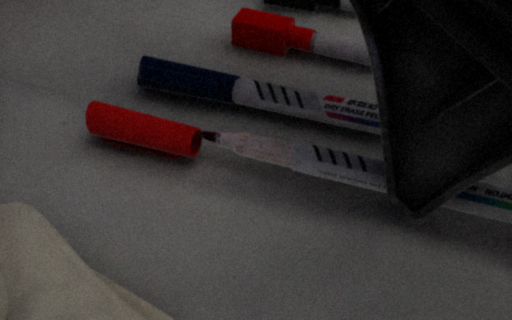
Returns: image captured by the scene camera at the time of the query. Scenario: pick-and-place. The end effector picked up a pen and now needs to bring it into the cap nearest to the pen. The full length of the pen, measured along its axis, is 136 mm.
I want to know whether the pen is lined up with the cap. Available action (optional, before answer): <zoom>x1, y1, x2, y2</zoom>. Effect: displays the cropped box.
<zoom>160, 90, 270, 200</zoom>
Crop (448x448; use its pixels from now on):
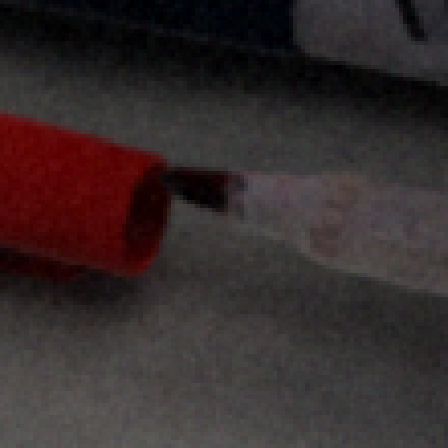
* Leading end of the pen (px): (160, 177)
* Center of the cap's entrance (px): (147, 216)
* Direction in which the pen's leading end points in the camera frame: [-0.92, -0.22, 0.32]
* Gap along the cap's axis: 1.2 mm
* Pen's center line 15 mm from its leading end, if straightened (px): (321, 217)
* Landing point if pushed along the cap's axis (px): (147, 174)

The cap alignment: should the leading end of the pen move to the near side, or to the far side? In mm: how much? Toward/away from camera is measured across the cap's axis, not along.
Far side, 2.5 mm

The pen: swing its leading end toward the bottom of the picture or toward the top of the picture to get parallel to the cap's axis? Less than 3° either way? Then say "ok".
ok

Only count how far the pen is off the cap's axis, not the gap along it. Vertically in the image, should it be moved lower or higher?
Lower

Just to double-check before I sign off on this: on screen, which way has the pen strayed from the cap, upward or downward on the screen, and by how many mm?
Upward, 3.5 mm
